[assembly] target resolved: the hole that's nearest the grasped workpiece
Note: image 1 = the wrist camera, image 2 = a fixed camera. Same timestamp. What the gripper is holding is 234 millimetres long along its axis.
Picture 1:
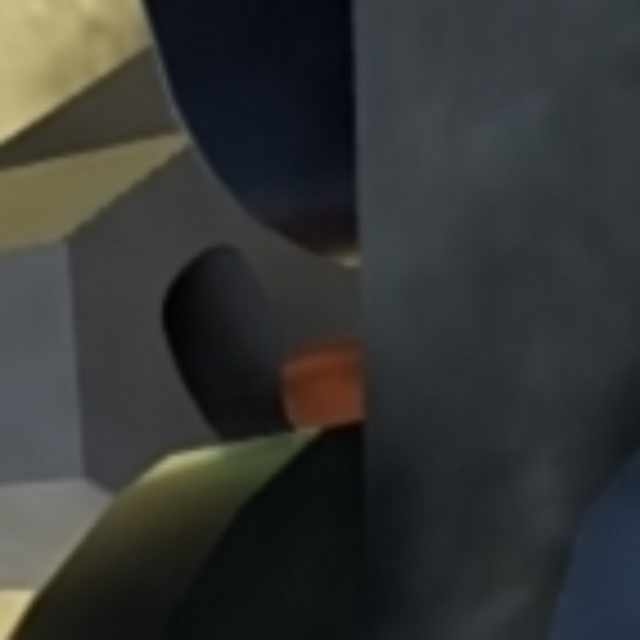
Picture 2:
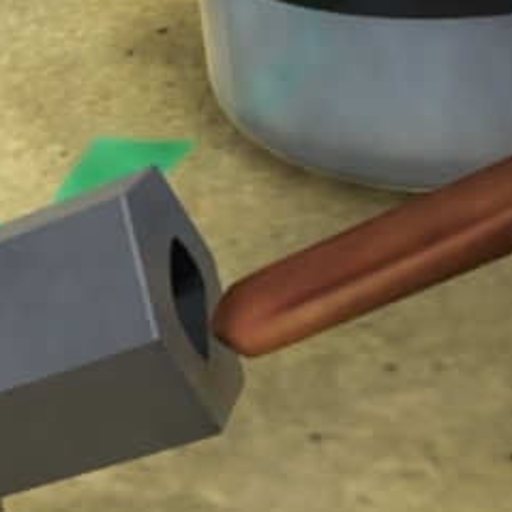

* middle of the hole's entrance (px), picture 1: [232, 354]
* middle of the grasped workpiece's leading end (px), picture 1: [300, 413]
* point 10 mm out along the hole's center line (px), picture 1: [312, 344]
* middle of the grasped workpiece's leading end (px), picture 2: [214, 332]
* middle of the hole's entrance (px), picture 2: [189, 294]
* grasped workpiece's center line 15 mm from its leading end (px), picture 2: [327, 282]
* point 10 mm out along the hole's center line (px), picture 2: [263, 268]
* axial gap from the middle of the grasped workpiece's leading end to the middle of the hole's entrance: 2.6 mm
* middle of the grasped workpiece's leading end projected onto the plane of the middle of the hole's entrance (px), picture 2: [194, 338]
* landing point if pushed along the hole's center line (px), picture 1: [279, 415]
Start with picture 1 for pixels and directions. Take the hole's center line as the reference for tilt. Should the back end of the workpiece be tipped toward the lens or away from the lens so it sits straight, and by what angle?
Away from the lens, 6°
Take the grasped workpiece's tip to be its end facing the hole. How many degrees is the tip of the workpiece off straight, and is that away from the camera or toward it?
6°, away from the camera
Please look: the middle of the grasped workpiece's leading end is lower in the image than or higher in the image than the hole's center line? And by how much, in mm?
5.5 mm lower
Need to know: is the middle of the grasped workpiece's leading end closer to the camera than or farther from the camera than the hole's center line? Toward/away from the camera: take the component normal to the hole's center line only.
farther
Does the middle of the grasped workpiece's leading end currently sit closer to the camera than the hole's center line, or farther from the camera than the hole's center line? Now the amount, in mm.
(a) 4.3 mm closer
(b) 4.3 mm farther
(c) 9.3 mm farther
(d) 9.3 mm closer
b
